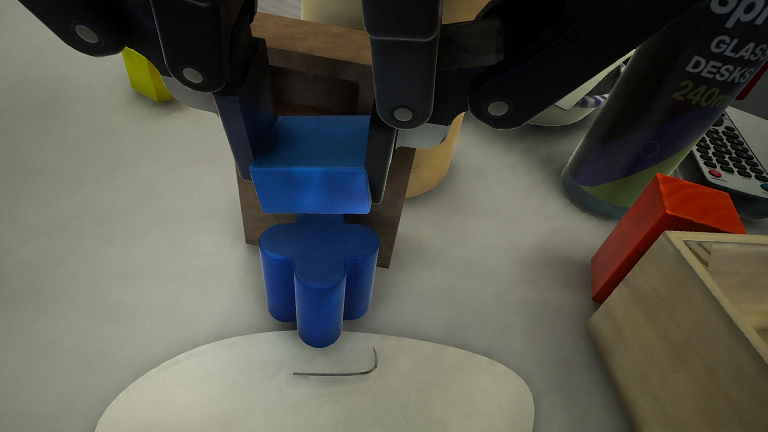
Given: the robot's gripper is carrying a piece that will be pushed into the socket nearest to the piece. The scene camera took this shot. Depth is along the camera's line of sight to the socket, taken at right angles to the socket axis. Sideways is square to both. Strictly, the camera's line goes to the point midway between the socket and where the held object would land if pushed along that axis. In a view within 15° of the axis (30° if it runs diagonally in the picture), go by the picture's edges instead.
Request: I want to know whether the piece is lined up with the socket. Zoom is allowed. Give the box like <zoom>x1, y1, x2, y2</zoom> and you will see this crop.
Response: <zoom>150, 20, 410, 280</zoom>
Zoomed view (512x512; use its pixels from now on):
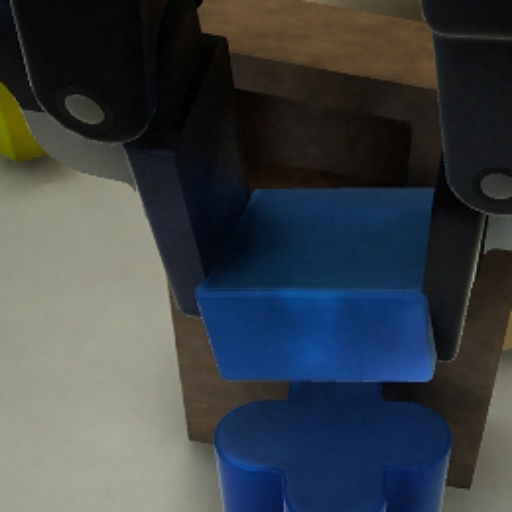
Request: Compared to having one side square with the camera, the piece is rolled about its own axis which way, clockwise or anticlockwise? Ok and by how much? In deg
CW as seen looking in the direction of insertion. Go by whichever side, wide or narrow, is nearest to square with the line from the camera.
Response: anticlockwise, 24 deg
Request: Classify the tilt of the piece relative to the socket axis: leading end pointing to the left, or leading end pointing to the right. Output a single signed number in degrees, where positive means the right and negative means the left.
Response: -1
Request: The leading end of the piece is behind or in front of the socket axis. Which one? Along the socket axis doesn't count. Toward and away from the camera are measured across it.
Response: behind
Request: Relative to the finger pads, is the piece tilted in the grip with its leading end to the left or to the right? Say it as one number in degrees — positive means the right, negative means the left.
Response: 0
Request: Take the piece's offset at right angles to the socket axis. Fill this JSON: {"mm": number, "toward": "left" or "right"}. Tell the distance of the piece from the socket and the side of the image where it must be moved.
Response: {"mm": 13, "toward": "left"}
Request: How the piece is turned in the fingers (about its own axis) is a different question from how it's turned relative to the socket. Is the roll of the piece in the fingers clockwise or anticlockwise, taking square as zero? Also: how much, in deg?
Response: anticlockwise, 12 deg
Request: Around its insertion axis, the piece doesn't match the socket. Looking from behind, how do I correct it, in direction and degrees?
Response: Clockwise by 11°
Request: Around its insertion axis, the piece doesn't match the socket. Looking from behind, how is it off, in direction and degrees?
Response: Counter-clockwise by 11°
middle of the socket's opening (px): (302, 158)
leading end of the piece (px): (356, 229)
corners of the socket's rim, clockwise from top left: (191, 80), (412, 120), (402, 228), (202, 192)
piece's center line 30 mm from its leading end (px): (318, 341)
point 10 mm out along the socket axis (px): (286, 186)
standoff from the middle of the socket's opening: 10 mm
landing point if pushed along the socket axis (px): (368, 201)
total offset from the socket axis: 13 mm
